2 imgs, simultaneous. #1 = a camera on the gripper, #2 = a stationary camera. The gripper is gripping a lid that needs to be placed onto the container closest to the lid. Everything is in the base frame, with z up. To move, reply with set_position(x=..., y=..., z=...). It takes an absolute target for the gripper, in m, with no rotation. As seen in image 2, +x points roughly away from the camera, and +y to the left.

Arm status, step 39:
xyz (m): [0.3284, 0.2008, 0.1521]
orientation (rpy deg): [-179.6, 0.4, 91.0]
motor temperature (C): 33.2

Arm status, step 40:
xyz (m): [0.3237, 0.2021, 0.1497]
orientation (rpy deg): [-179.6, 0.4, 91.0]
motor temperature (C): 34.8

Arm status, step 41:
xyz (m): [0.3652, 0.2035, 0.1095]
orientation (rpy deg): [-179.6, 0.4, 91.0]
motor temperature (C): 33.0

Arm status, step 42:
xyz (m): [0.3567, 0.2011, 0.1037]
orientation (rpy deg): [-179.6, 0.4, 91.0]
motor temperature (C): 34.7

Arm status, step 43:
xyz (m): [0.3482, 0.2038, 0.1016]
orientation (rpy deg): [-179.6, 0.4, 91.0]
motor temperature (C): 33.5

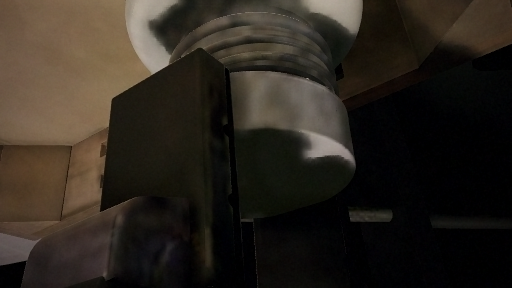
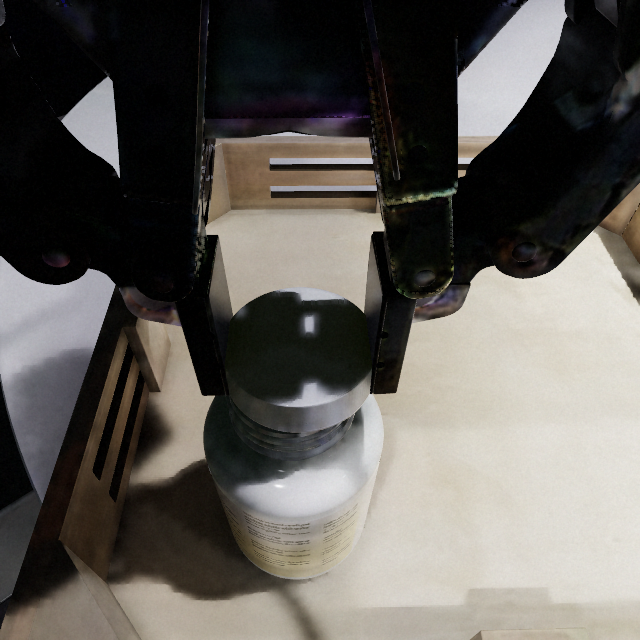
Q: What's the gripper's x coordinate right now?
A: 0.3482 m

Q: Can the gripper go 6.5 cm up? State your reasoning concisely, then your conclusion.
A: Now at [0.3482, 0.2038, 0.1016]
Move by [0.0000, 0.0000, 0.0650]
x: 0.3482 + 0.0000 = 0.3482
y: 0.2038 + 0.0000 = 0.2038
z: 0.1016 + 0.0650 = 0.1666
Final answer: set_position(x=0.3482, y=0.2038, z=0.1666)
